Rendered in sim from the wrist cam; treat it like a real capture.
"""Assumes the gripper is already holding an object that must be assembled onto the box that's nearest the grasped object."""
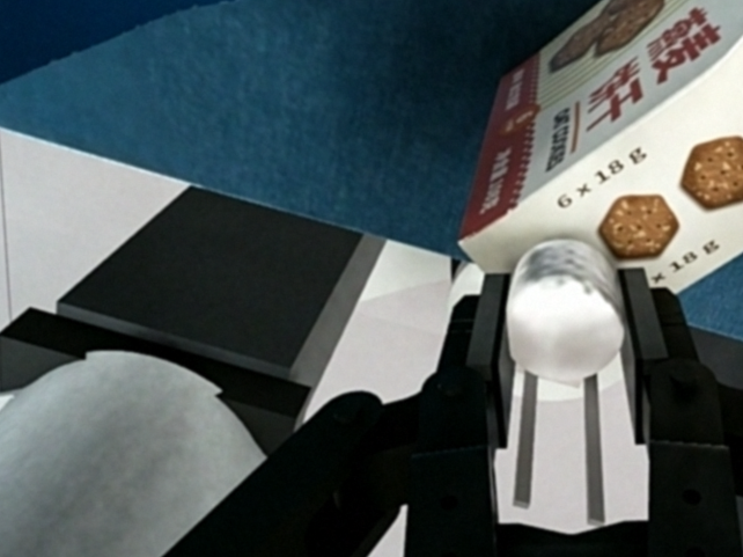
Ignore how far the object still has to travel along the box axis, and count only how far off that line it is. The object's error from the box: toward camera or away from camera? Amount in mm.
Away from camera, 6.2 mm.
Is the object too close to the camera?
No.
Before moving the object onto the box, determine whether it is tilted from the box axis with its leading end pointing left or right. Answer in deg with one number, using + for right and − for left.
+0.9
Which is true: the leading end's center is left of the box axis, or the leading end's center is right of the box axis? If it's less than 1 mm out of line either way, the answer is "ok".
left
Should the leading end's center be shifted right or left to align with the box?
right
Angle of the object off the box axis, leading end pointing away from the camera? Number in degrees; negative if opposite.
-0.1
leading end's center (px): [564, 280]
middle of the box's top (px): [616, 243]
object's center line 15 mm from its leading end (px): [562, 318]
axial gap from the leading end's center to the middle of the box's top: 6.8 mm
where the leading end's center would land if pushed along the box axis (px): [564, 265]
